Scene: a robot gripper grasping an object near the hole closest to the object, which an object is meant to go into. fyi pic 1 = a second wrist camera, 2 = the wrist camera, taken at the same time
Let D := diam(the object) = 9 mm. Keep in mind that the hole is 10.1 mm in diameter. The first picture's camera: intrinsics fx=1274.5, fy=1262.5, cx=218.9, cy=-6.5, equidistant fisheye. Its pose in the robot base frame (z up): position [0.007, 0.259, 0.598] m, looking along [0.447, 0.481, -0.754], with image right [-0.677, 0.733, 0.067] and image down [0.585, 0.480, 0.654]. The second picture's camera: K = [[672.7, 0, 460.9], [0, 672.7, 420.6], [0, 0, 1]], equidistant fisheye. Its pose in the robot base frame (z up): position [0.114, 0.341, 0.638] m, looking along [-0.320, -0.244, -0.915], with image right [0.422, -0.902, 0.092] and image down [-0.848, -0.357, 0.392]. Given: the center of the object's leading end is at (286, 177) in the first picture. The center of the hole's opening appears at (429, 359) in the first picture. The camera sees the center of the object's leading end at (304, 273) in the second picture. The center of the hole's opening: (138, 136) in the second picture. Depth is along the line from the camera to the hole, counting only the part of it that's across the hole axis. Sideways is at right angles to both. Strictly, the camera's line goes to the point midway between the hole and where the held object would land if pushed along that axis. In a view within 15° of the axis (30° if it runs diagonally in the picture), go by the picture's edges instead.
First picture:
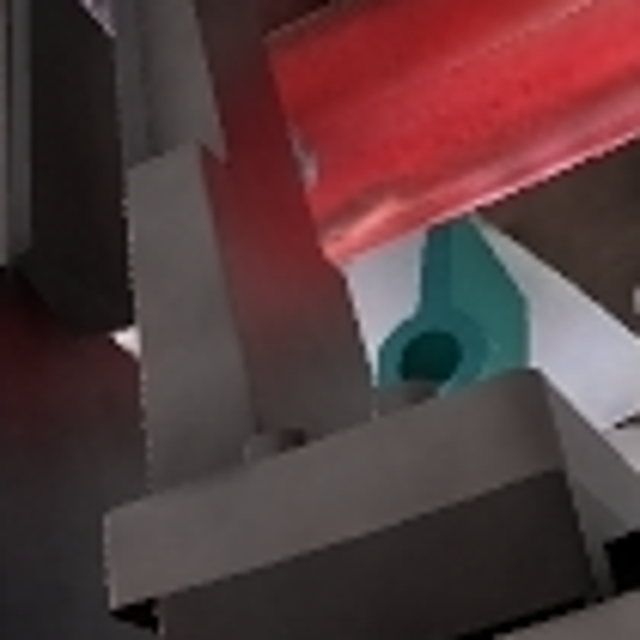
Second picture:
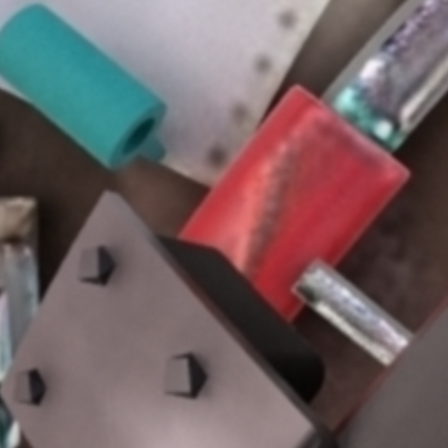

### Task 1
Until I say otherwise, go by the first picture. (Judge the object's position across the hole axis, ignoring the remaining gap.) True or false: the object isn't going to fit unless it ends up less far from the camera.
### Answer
True
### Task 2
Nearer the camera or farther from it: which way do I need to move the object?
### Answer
Nearer the camera.
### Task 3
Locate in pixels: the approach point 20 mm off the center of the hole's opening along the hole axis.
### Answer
(375, 296)
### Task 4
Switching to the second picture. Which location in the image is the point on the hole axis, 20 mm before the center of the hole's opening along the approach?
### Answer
(207, 193)
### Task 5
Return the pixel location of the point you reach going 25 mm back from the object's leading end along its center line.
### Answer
(393, 345)
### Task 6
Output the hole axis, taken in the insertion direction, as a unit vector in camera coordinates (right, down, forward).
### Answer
[-0.73, -0.60, -0.33]
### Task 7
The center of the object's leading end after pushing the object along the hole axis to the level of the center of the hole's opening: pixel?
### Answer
(141, 137)
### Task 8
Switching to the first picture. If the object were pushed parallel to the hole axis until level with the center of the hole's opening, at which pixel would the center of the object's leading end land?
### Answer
(429, 346)
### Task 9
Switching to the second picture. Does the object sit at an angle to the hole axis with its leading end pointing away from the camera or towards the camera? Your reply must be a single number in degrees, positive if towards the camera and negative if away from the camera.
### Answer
+1
